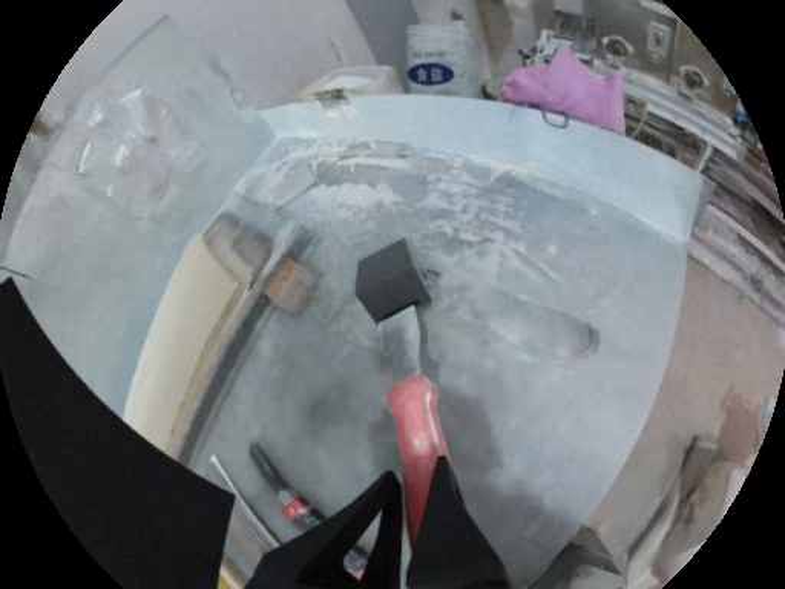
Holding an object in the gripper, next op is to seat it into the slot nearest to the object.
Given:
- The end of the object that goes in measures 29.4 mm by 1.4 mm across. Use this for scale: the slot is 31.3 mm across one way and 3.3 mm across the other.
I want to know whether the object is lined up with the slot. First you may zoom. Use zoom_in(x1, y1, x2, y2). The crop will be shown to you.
zoom_in(280, 230, 520, 470)
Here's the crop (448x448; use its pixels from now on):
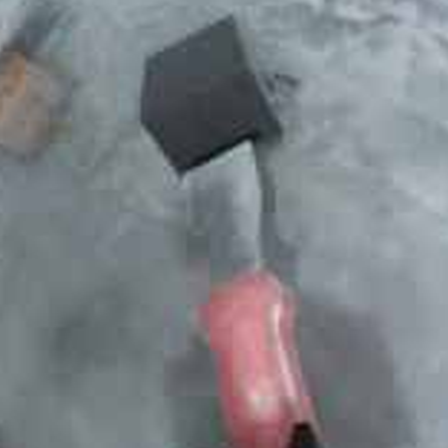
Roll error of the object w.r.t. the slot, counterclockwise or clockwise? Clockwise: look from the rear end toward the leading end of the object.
counterclockwise
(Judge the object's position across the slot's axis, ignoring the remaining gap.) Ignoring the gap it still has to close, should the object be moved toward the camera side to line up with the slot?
No
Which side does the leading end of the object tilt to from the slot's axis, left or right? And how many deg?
2° left
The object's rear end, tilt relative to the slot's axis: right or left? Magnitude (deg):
2° right
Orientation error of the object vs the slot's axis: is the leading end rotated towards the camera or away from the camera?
towards
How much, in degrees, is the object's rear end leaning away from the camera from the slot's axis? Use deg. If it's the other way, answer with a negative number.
10
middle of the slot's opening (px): [225, 149]
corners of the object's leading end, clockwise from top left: [184, 174], [247, 139], [249, 140], [185, 176]
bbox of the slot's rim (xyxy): [191, 132, 259, 166]
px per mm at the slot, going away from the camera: 2.0
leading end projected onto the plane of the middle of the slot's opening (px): [213, 137]
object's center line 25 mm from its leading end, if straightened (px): [221, 201]
